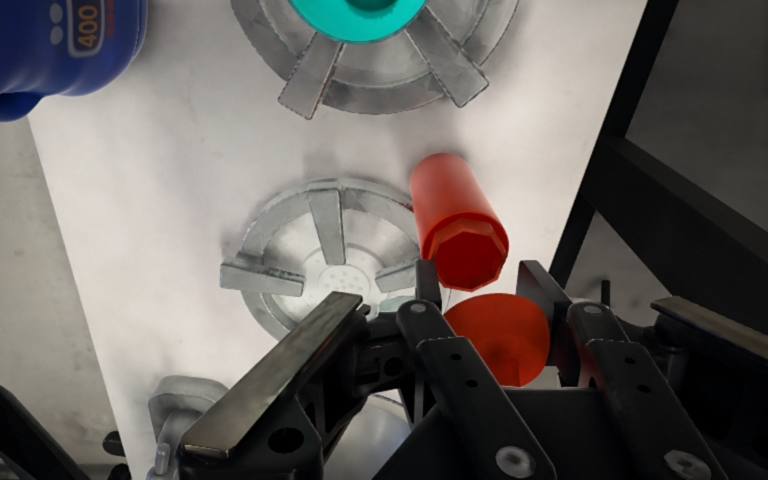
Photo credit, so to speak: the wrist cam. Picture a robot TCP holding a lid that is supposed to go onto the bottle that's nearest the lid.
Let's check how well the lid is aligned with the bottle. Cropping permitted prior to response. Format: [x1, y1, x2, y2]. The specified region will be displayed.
[390, 190, 610, 410]
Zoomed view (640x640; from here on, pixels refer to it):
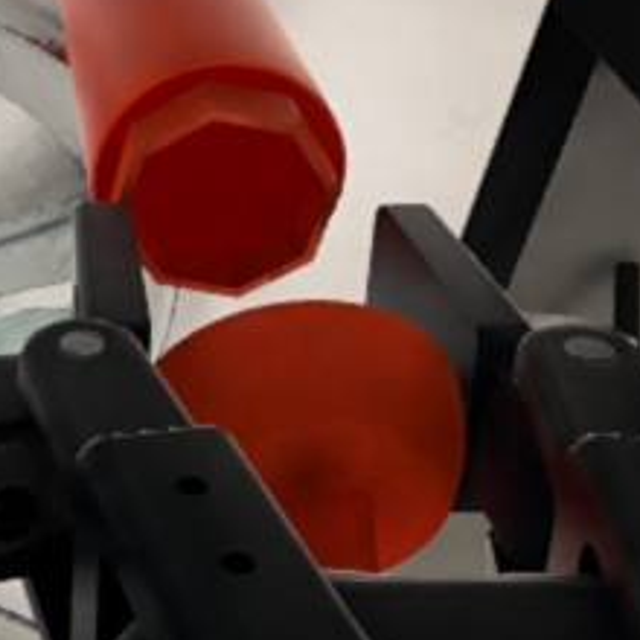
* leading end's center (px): (289, 414)
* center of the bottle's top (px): (225, 208)
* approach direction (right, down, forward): [0.04, -0.50, 0.86]
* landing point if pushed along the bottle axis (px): (245, 235)
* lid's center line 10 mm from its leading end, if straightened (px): (306, 481)

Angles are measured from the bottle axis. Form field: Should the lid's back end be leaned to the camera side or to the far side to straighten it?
The back end should be leaned 8° to the camera side.

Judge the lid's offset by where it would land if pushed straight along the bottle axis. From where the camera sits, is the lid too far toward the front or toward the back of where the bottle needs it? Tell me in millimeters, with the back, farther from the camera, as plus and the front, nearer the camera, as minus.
+4.9 mm

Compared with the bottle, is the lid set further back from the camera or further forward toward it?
Further back

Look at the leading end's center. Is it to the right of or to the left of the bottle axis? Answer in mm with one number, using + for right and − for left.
+1.7

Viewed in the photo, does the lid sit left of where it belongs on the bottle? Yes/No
No
